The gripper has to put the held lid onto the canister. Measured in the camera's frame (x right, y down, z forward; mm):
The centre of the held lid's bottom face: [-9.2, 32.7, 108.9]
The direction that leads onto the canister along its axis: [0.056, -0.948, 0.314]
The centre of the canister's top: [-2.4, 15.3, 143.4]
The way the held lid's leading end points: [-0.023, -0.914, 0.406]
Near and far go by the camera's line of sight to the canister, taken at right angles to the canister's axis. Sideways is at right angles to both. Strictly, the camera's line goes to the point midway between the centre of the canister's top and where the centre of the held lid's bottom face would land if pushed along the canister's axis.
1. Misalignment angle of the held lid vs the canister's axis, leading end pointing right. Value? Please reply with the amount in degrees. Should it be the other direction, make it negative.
-4
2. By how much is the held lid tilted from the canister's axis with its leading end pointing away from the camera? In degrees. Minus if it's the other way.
+6
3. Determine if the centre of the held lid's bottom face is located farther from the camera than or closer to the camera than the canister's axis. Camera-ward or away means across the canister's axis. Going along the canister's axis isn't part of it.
closer
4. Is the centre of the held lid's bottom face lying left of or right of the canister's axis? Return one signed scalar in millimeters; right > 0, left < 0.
-6.7
